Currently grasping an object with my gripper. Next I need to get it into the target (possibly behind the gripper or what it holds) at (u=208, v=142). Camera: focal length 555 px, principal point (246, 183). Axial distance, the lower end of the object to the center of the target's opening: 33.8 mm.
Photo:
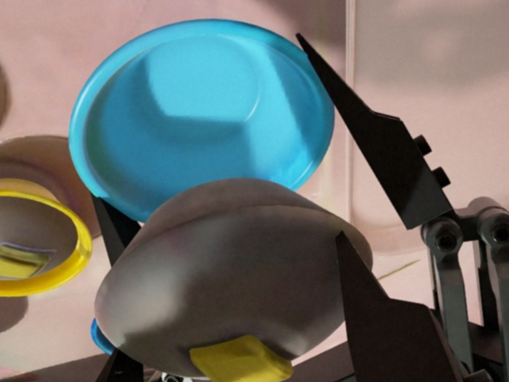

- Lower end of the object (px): (225, 231)
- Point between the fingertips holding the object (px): (233, 289)
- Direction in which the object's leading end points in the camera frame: [-0.20, -0.74, 0.64]
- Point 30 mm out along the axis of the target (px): (225, 219)
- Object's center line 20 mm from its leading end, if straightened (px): (240, 299)
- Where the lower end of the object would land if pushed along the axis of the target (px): (206, 143)
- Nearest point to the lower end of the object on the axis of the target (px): (227, 230)
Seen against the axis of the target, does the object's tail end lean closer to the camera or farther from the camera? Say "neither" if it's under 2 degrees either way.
Farther
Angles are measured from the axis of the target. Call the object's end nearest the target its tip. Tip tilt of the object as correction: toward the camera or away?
As correction, the tip should be tilted 4° away from the camera.
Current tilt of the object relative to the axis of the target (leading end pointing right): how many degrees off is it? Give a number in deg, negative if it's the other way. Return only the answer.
0
